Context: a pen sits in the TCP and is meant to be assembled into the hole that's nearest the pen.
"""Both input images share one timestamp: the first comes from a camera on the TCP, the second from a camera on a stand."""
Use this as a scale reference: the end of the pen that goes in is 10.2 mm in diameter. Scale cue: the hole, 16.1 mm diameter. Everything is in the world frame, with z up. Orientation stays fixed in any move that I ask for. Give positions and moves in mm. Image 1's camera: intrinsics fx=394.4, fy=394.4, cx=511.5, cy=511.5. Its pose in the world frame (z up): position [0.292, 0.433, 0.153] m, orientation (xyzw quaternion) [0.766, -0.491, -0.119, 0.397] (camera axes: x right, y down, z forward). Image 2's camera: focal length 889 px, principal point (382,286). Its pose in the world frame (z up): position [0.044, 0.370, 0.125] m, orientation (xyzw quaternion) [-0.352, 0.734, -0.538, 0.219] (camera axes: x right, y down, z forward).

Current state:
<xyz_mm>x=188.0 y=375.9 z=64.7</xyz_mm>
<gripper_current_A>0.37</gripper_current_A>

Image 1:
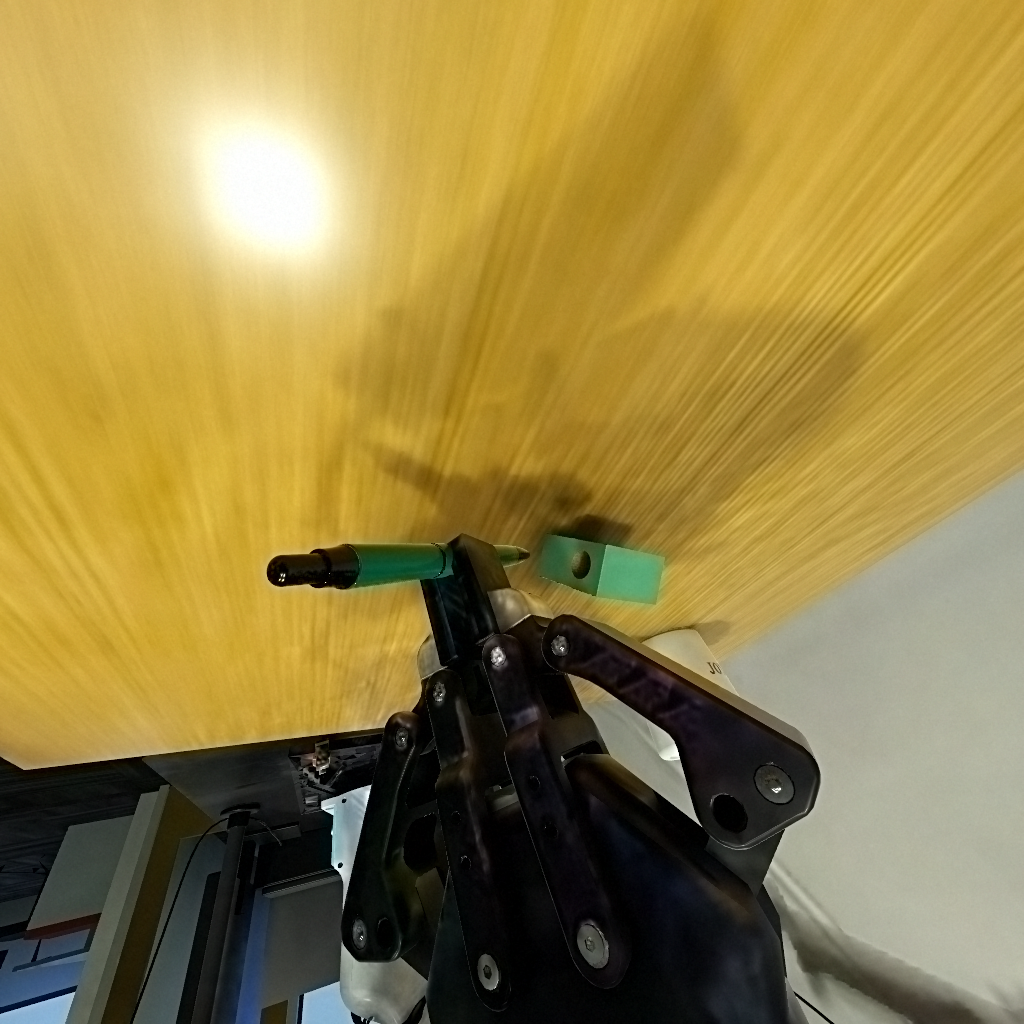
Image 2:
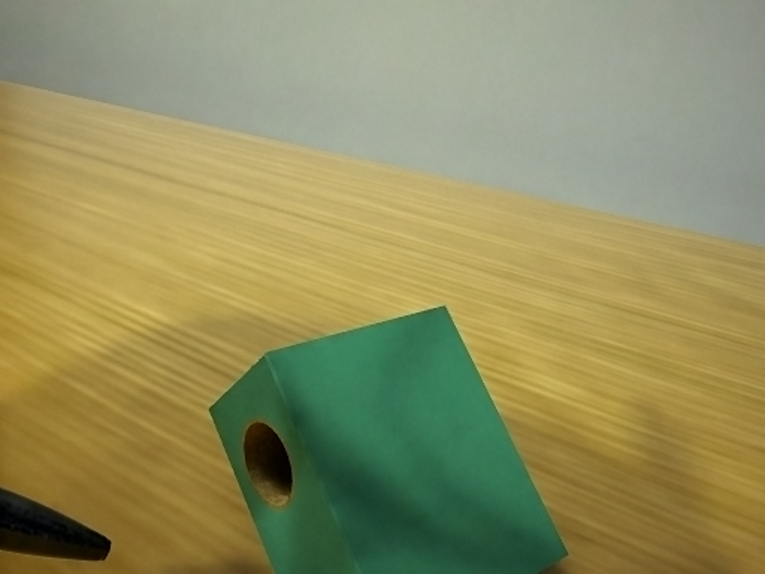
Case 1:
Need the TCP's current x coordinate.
188.0

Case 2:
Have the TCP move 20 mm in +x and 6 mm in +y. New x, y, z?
x=208.0 y=381.9 z=64.7

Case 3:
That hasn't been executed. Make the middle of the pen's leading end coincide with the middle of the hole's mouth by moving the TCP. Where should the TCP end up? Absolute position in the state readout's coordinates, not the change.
x=191.3 y=342.9 z=68.1
